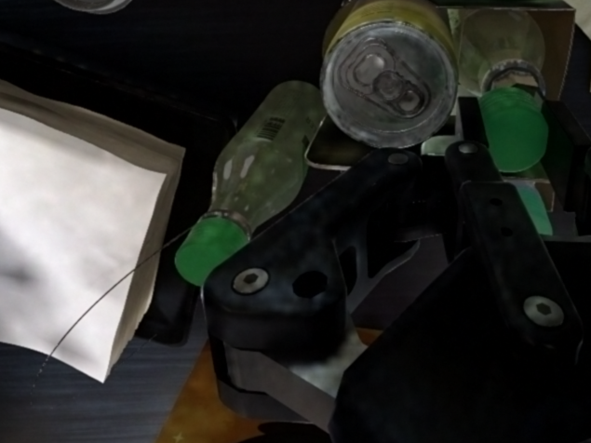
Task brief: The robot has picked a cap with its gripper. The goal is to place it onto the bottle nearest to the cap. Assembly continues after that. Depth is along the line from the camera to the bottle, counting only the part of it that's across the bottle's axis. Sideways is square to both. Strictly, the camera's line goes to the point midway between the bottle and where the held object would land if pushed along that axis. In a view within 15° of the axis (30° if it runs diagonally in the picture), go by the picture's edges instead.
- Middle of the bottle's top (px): (520, 108)
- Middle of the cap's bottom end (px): (504, 117)
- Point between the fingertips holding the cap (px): (507, 122)
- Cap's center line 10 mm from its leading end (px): (508, 130)
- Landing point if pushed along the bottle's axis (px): (502, 114)
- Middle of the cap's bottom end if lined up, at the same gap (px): (522, 111)
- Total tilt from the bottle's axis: 0°
